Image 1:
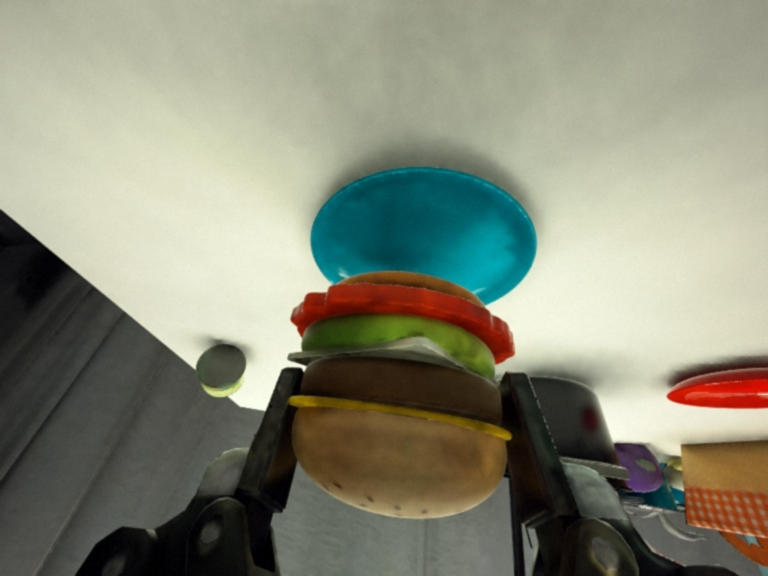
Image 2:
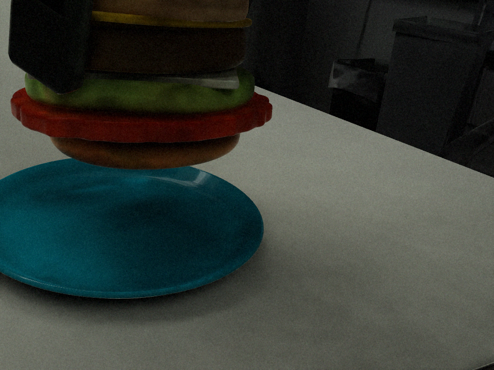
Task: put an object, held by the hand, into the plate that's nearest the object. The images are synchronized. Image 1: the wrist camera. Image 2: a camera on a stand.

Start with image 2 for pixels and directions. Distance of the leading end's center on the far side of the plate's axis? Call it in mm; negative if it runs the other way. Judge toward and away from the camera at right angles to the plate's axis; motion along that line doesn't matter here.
1
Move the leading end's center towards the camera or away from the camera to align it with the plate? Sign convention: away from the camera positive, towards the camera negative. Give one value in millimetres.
-1
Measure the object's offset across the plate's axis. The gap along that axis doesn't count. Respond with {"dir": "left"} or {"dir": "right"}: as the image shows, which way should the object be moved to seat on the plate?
{"dir": "left"}
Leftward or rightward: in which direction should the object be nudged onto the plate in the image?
Leftward
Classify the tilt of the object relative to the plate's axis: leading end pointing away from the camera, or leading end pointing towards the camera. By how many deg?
4° towards
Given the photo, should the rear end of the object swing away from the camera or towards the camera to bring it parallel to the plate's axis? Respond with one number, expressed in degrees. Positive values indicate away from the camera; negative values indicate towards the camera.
-4
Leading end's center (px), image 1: (403, 307)
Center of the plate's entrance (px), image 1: (418, 265)
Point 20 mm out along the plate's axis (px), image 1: (415, 301)
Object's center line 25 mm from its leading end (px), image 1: (397, 369)
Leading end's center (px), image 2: (146, 142)
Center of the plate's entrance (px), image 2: (123, 210)
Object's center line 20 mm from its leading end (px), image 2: (146, 84)
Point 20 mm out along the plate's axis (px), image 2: (126, 158)
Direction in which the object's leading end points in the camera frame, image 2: [-0.06, 0.93, 0.35]
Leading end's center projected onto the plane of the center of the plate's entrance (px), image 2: (142, 210)
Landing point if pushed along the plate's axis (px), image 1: (408, 258)
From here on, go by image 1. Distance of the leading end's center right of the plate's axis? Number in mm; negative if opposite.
-5
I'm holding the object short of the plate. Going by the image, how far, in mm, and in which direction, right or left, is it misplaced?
5 mm, left
